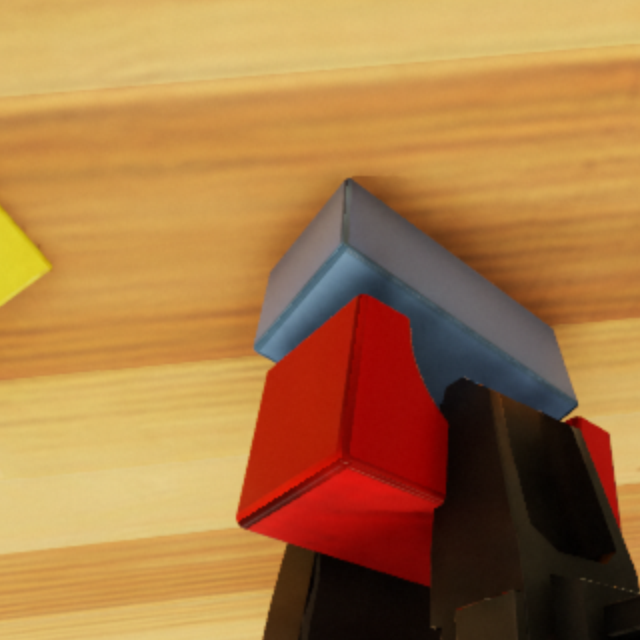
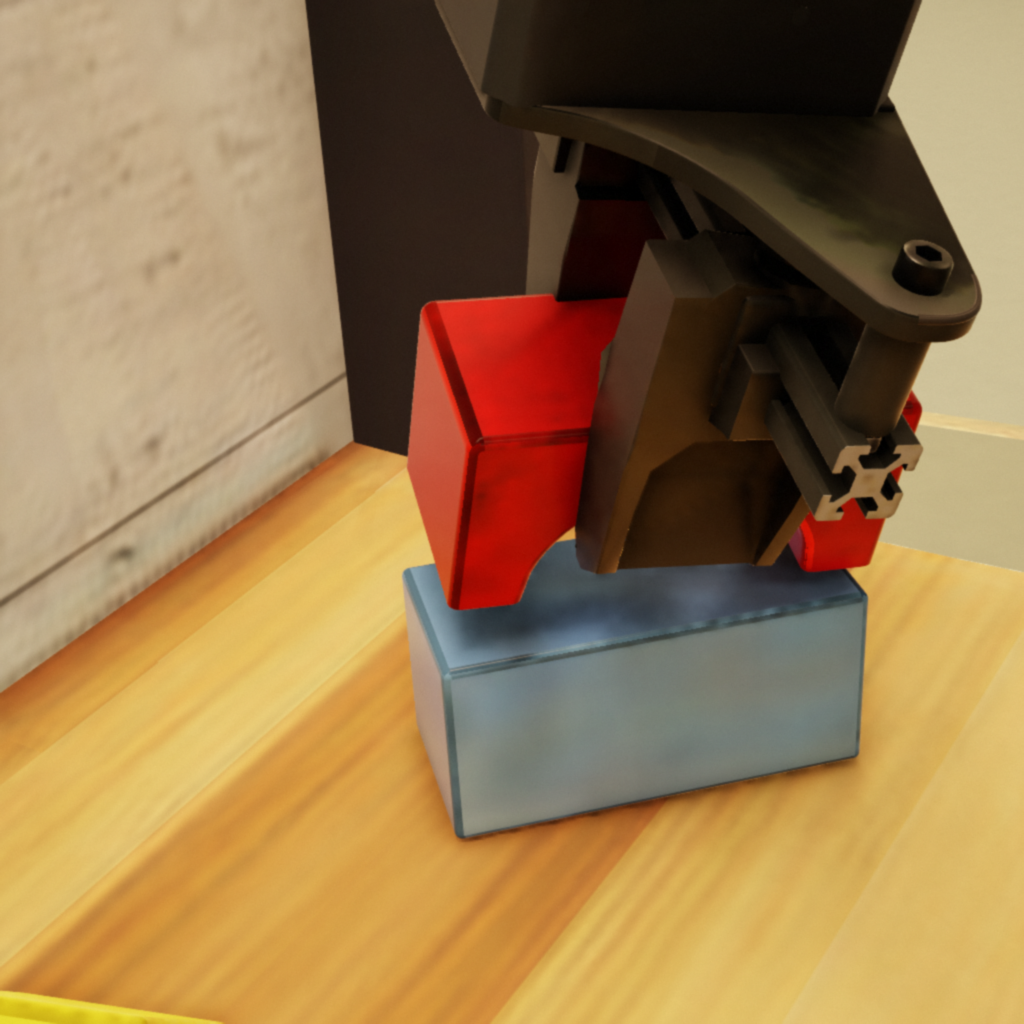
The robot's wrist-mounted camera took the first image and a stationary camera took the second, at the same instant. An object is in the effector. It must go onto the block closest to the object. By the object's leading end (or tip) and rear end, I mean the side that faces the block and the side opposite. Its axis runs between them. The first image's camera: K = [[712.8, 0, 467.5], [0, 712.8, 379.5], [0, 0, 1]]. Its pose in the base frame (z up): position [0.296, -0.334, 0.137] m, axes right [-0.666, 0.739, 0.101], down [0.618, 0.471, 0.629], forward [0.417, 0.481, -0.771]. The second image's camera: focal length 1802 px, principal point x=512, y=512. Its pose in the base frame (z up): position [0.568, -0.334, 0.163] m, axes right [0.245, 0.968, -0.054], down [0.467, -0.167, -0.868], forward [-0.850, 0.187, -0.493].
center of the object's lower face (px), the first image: x=448, y=404
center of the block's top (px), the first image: x=426, y=380
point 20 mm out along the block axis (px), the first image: x=432, y=453
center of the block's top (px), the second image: x=629, y=579
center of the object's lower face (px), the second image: x=636, y=515
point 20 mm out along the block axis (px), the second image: x=626, y=454
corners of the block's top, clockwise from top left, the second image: x=398, y=565, x=793, y=496, x=873, y=594, x=440, y=675
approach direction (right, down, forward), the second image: [0.05, 0.87, 0.49]
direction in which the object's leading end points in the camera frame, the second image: [-0.11, 0.72, 0.68]
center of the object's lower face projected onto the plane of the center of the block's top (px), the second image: x=637, y=566
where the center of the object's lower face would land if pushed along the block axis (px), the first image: x=445, y=376
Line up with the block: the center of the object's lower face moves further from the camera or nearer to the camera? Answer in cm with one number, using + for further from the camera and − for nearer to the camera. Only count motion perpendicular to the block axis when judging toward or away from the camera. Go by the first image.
0.06
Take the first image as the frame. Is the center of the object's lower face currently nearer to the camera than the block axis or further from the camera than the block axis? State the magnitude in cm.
nearer, 0.06 cm
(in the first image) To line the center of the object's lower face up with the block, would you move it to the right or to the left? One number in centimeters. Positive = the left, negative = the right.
0.38
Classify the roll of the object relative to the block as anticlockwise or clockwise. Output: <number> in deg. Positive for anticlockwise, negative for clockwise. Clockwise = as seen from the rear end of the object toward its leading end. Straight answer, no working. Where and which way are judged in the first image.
0.1
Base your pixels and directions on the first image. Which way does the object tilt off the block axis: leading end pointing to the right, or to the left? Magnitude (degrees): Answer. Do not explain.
right, 7.0°
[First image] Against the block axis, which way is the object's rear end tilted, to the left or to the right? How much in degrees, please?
left, 7.0°
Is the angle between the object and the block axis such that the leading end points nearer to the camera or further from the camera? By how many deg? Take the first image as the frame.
nearer, 15.0°
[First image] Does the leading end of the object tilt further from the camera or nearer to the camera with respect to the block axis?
nearer
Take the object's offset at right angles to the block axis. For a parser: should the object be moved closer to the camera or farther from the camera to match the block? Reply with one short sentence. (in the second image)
It should be moved closer to the camera.
